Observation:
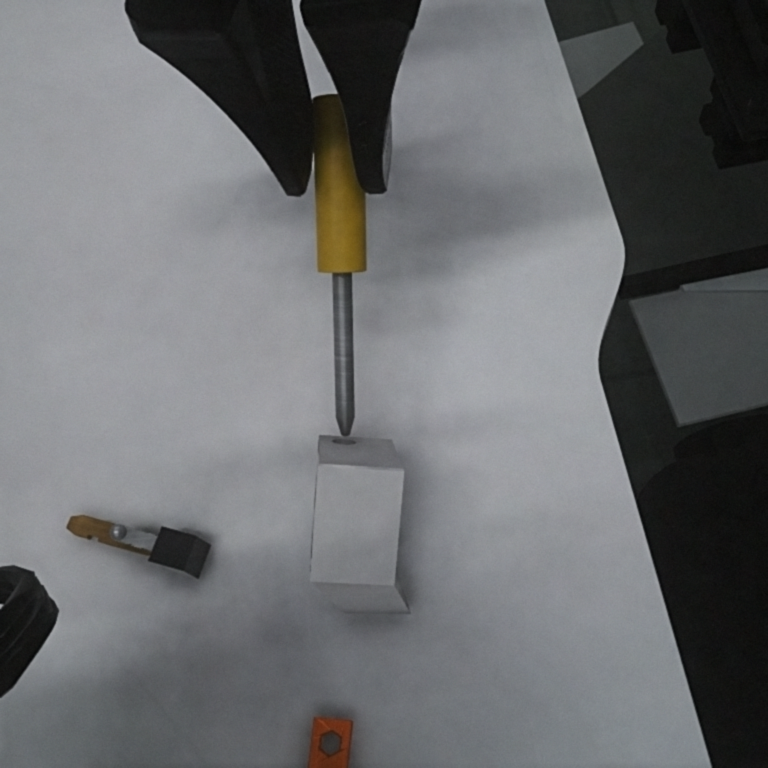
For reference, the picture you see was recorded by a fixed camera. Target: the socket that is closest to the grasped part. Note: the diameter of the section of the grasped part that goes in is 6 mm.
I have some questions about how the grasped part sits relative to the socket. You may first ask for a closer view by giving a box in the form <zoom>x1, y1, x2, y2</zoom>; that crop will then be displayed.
<zoom>300, 370, 400, 470</zoom>
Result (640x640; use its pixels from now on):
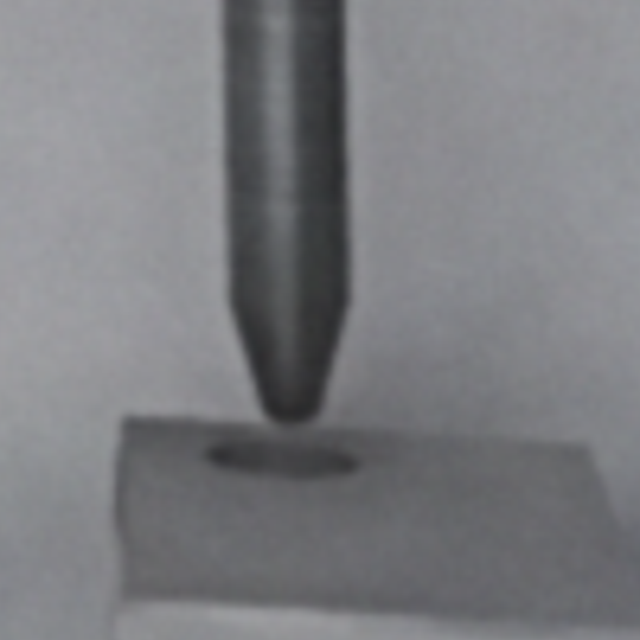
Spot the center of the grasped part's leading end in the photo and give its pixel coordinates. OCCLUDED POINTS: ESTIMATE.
(292, 418)
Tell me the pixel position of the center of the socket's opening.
(283, 459)
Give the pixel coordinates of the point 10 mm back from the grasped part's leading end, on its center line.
(287, 219)
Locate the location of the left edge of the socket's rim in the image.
(206, 454)
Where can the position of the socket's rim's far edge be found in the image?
(285, 443)
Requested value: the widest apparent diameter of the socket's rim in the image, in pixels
155
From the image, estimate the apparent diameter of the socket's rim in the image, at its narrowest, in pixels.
34
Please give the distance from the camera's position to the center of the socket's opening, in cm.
24.9 cm
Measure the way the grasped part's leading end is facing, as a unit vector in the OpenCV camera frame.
[0.01, 0.98, 0.18]
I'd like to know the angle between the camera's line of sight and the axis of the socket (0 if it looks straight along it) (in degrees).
77
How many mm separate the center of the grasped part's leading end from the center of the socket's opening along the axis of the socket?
2 mm
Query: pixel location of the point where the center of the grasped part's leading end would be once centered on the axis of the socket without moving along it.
(286, 425)
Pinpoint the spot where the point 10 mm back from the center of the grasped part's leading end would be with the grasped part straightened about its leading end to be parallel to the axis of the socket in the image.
(307, 218)
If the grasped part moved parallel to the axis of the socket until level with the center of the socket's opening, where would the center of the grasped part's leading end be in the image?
(289, 453)
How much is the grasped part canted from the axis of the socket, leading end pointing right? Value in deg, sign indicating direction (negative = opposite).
5
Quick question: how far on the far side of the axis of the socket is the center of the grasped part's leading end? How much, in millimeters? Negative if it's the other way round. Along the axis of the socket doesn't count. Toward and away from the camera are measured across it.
2
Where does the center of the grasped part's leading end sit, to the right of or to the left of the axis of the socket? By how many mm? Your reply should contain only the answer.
0 mm
